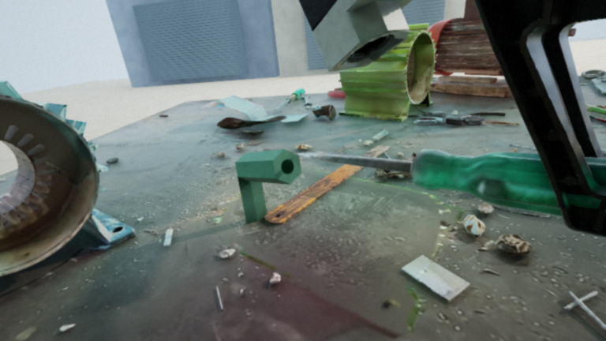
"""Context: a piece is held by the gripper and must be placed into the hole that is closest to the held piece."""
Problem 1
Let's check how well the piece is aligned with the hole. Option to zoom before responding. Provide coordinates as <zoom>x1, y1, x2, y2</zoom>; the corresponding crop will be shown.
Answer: <zoom>260, 100, 360, 200</zoom>
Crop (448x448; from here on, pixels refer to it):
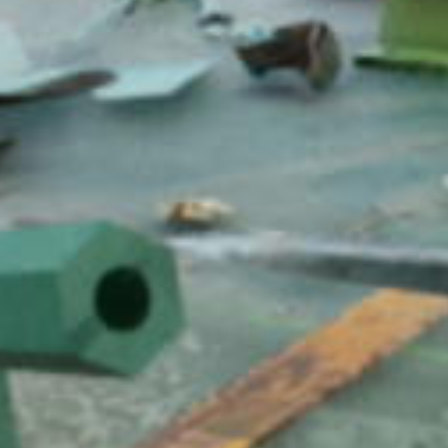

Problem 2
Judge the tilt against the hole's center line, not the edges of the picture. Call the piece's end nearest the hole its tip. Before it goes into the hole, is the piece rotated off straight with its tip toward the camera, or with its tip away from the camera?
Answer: It's rotated with its tip toward the camera.

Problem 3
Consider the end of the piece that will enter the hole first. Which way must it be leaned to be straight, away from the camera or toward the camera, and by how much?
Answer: Away from the camera, 8°

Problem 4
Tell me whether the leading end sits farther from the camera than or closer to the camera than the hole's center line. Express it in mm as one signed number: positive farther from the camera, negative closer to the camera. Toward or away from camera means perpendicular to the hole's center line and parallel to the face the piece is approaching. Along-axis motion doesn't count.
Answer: 7.3

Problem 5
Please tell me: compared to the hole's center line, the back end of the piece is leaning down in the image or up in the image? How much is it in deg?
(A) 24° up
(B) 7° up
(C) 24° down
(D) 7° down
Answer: D

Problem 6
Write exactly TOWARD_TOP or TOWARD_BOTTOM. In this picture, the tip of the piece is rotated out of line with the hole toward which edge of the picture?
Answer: TOWARD_TOP

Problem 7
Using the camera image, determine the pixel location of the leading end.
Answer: x=172, y=239

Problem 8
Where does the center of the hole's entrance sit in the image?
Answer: x=122, y=299

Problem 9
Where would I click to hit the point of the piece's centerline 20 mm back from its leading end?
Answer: x=272, y=251

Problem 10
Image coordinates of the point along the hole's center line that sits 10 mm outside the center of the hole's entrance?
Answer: x=161, y=299

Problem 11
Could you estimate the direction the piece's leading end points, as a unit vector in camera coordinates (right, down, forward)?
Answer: [-0.67, -0.12, 0.73]

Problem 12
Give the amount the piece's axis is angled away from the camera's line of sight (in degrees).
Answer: 42

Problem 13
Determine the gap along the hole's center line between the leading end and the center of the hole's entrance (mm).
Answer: 2.3

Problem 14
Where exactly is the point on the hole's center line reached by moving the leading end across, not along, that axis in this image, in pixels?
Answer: x=131, y=299

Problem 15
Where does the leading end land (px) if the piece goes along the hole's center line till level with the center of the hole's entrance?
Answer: x=163, y=240

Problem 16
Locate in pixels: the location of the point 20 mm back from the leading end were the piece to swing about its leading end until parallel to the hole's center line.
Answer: x=256, y=233

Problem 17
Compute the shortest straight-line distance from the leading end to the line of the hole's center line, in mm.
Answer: 11.0
